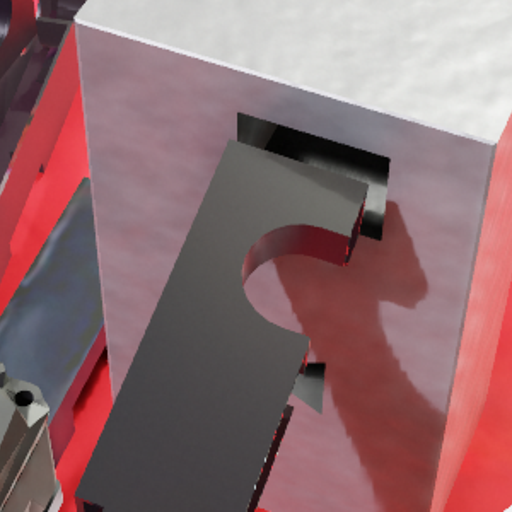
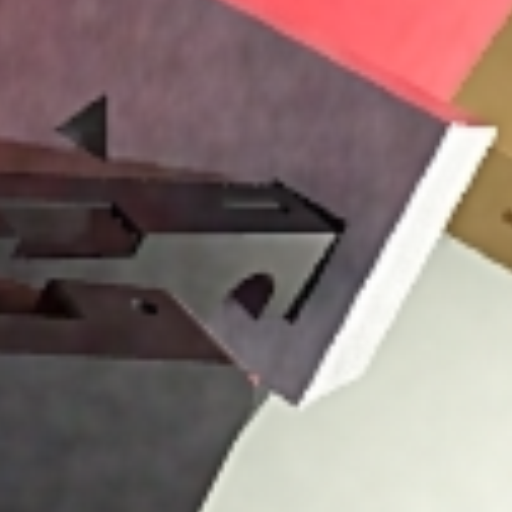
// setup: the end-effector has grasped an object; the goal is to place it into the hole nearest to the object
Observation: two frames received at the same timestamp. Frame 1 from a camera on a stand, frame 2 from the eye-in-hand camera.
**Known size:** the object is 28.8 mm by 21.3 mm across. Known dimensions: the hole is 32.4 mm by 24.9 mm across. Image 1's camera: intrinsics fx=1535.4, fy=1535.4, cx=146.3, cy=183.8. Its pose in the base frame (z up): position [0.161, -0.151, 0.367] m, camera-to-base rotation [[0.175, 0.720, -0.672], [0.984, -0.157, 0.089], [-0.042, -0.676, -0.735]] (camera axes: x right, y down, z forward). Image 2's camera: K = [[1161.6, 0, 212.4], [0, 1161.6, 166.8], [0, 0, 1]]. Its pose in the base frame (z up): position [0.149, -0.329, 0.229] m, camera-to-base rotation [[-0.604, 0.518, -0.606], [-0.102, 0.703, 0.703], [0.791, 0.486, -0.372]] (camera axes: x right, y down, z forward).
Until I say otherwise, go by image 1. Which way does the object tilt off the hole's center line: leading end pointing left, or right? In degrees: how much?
Left, 6 degrees
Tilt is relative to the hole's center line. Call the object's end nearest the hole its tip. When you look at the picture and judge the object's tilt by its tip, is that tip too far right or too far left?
The tip is too far left.
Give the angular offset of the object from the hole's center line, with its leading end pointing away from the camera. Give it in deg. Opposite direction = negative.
-10
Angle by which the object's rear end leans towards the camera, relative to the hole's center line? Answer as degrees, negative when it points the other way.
-10
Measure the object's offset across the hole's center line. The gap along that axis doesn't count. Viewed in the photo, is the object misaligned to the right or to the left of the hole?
Left
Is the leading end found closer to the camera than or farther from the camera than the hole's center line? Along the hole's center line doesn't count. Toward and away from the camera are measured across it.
Closer
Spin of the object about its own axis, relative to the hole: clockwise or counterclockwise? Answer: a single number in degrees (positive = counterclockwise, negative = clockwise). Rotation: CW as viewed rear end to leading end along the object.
-6
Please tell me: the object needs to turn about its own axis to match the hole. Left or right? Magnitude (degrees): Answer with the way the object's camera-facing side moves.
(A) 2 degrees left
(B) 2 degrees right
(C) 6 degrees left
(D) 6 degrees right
C
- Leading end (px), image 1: [295, 188]
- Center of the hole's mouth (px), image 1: [310, 177]
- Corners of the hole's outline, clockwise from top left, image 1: [237, 111], [390, 158], [381, 241], [237, 194]
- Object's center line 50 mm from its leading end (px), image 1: [207, 405]
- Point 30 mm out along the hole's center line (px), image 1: [252, 282]
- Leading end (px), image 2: [282, 251]
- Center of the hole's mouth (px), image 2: [283, 251]
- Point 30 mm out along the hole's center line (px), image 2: [238, 259]
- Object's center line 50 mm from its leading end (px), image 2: [166, 255]
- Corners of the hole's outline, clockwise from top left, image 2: [273, 177], [348, 223], [293, 325], [221, 277]
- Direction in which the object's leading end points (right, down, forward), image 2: [0.59, 0.04, 0.80]
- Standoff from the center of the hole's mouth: 5.3 mm
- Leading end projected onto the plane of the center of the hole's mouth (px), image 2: [289, 250]
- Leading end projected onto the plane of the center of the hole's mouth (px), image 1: [305, 170]
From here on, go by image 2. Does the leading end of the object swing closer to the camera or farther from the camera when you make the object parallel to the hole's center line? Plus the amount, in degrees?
Farther, 10 degrees
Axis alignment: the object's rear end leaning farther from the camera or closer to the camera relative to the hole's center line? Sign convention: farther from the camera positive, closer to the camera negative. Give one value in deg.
10
